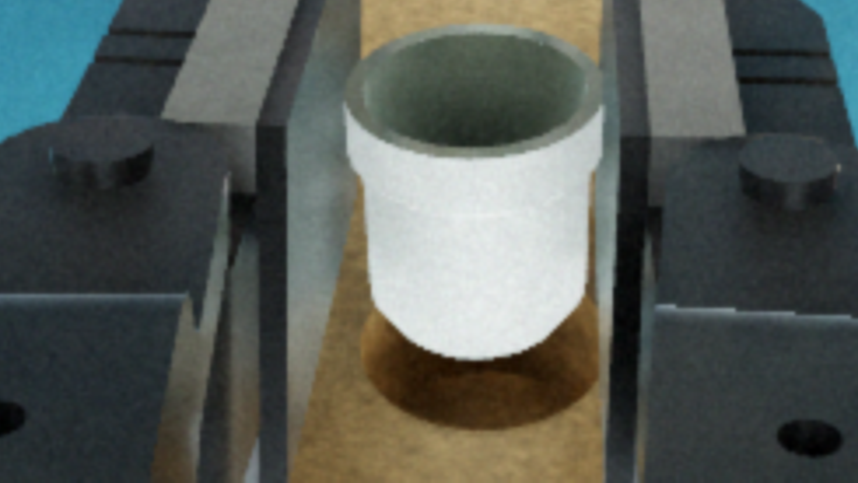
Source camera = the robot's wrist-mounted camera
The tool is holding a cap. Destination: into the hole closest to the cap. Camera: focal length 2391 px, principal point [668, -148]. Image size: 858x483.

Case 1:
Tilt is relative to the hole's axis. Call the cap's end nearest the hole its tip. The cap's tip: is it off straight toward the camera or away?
Toward, by 4°.
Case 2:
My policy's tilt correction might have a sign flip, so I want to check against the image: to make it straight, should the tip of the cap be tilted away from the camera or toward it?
The tip should be tilted away from the camera.
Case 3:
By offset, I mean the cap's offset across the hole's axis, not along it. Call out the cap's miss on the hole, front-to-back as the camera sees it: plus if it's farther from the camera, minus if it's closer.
+2.3 mm
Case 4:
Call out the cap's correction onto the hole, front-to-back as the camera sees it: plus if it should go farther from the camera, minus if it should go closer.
-2.3 mm
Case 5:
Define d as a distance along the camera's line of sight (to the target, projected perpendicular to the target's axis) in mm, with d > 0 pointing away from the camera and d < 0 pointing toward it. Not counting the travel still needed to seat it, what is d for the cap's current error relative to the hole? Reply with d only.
2.3
